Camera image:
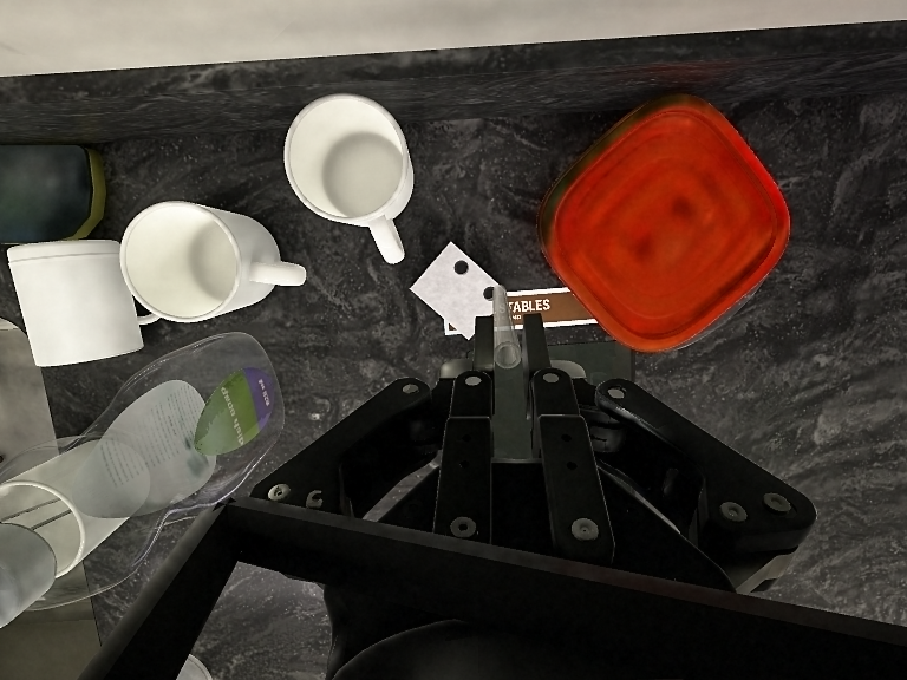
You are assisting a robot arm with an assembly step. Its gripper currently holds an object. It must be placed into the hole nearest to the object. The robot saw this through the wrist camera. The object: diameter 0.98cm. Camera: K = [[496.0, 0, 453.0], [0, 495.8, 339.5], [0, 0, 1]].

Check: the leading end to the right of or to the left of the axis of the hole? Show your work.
Leading end at [499, 291], hole at [490, 293]
Gap along the axis ≈ 2.9 mm
Pushed straight in, it lands at [499, 290]
Its miss has a component of 8.3 px to the right
Scale that way ≈ 1.3 px/mm
Offset = 8.3 / 1.3 = 6.4 mm
Answer: Right
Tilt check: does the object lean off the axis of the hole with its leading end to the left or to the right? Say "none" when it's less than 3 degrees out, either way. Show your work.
Leading end at [499, 291]
50 mm back along its center line: [500, 299]
If it were straight, that would be at [507, 297]
The difference has a component of 7.2 px to the left
At about 1.51 px/mm, that's 7.2 / 1.51 = 4.8 mm
Its rear end leans asin(4.8 / 50) = 6° that way, so its leading end points to the right
Answer: Right
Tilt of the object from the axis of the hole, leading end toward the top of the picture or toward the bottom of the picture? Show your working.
Leading end at [499, 291]
50 mm back along its center line: [500, 299]
If it were straight, that would be at [507, 297]
The difference has a component of 2.5 px toward the bottom of the picture
At about 1.51 px/mm, that's 2.5 / 1.51 = 1.7 mm
Its rear end leans asin(1.7 / 50) = 2° that way, so its leading end points toward the top of the picture
Answer: Up
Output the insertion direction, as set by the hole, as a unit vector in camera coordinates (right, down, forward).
[-0.02, -0.17, 0.98]
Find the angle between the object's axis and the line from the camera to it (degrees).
6 degrees
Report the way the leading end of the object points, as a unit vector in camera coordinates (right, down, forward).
[0.08, -0.20, 0.98]
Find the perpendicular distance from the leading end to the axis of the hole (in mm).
6.7 mm
